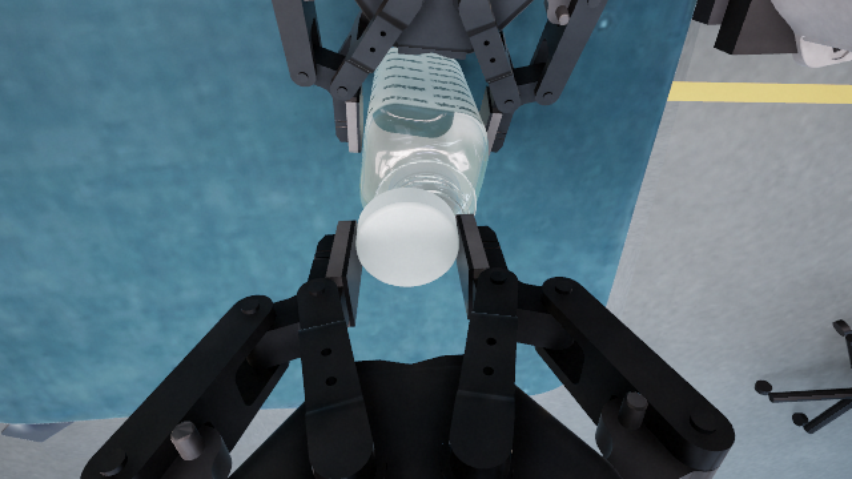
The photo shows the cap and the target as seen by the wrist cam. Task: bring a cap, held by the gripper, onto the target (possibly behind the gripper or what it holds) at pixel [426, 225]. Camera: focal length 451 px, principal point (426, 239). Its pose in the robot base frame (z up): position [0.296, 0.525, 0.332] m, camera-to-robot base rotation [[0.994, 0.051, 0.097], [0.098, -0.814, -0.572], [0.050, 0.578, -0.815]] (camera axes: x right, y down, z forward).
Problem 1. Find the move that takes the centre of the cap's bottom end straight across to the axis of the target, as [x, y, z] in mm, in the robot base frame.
[8.0, 0.1, 0.0]

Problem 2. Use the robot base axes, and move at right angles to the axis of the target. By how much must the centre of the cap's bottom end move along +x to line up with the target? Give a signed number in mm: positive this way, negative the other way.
8

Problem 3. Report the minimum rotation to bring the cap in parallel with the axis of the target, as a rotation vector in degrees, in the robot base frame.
[1, 0, 0]

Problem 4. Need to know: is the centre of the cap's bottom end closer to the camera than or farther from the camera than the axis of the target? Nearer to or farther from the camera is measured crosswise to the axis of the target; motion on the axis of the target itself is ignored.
Closer

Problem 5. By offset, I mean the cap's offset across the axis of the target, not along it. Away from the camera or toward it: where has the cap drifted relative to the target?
Toward it

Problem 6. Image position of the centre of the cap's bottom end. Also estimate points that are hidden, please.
(407, 231)

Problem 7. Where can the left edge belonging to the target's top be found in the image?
(386, 227)

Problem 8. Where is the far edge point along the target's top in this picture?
(428, 257)

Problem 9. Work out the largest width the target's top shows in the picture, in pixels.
80 px

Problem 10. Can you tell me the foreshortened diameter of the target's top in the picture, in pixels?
66 px

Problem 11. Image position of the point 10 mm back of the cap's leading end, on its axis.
(407, 246)

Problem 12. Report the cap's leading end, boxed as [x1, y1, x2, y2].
[357, 187, 456, 270]

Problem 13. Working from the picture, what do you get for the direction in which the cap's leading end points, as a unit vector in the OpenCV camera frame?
[-0.05, -0.57, 0.82]

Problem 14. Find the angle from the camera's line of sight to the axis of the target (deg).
34 degrees

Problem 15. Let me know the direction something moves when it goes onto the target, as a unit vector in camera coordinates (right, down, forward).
[-0.05, -0.58, 0.81]

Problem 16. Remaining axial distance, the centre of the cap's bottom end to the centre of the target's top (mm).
5 mm

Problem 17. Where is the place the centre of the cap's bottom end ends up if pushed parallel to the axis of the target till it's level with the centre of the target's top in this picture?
(407, 224)

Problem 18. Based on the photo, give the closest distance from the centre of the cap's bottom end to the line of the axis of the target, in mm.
8 mm
